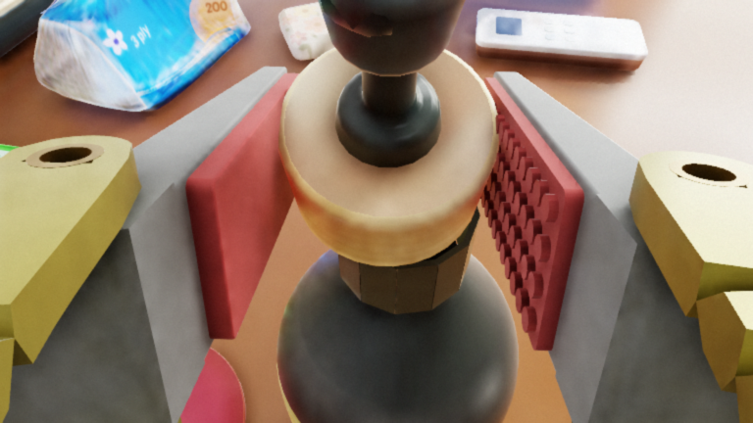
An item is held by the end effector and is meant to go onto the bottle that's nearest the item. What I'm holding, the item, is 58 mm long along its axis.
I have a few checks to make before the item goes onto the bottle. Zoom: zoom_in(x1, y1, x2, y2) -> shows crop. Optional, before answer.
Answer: zoom_in(240, 0, 620, 380)
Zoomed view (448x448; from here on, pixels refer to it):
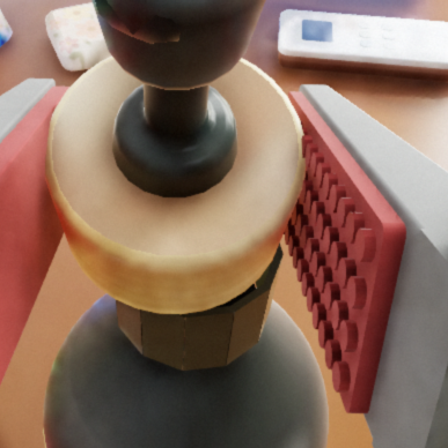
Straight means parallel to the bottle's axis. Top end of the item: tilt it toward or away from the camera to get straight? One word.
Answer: away
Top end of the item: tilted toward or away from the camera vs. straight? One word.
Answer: toward
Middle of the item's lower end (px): (173, 213)
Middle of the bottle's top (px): (194, 244)
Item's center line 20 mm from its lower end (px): (174, 150)
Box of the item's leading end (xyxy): [66, 123, 281, 316]
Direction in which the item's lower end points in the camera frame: [0.01, 0.39, 0.92]
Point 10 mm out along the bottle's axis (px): (197, 207)
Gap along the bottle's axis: 8.4 mm
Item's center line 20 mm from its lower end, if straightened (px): (175, 120)
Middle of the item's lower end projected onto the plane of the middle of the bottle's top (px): (172, 244)
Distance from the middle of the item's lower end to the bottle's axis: 4.0 mm
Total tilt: 16 degrees
